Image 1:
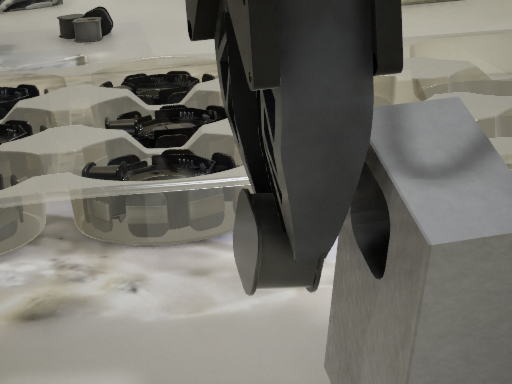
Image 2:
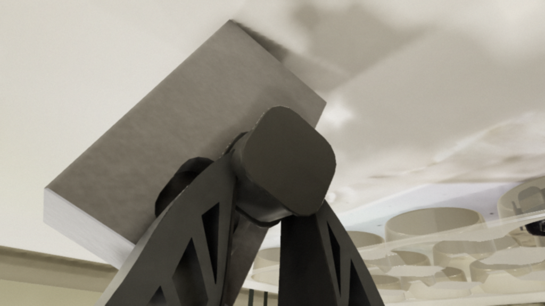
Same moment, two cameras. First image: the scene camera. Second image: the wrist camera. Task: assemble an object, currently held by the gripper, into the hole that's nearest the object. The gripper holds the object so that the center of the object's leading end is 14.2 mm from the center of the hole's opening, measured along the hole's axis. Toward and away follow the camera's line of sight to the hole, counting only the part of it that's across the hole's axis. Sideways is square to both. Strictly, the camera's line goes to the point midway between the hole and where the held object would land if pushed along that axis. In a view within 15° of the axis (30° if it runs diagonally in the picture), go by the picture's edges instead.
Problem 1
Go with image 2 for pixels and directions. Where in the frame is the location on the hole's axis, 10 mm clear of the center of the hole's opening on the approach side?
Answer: [222, 195]

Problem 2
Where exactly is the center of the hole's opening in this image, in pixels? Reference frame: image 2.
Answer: [209, 205]

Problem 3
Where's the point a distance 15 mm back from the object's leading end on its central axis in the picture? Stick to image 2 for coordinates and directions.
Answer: [281, 164]

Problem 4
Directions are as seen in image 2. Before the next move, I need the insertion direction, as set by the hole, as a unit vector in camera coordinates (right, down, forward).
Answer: [-0.52, 0.42, 0.74]

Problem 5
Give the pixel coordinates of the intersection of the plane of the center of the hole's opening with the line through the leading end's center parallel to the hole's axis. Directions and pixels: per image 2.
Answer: [236, 194]

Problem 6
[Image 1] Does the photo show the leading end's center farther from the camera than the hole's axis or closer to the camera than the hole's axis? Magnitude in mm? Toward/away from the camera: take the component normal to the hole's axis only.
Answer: 10.6 mm farther

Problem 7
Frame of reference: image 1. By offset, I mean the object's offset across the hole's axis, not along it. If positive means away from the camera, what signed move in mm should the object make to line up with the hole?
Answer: -10.6 mm

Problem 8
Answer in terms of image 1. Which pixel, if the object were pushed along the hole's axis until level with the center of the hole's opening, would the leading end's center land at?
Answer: [359, 232]

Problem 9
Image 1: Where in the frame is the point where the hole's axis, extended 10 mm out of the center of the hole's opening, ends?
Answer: [336, 224]

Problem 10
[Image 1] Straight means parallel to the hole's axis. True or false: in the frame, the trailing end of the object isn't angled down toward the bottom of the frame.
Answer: True

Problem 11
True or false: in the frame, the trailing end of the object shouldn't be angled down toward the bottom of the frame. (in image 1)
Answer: False

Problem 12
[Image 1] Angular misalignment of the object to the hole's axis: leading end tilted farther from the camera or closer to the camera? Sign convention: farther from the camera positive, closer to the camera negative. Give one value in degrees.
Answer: +1

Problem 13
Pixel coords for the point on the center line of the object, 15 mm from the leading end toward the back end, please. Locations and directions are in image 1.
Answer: [264, 241]

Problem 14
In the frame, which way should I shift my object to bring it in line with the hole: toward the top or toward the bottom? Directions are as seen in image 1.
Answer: top

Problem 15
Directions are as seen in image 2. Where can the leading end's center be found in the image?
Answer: [255, 179]

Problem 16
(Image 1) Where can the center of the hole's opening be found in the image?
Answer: [369, 219]

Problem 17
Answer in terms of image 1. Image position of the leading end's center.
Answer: [314, 238]
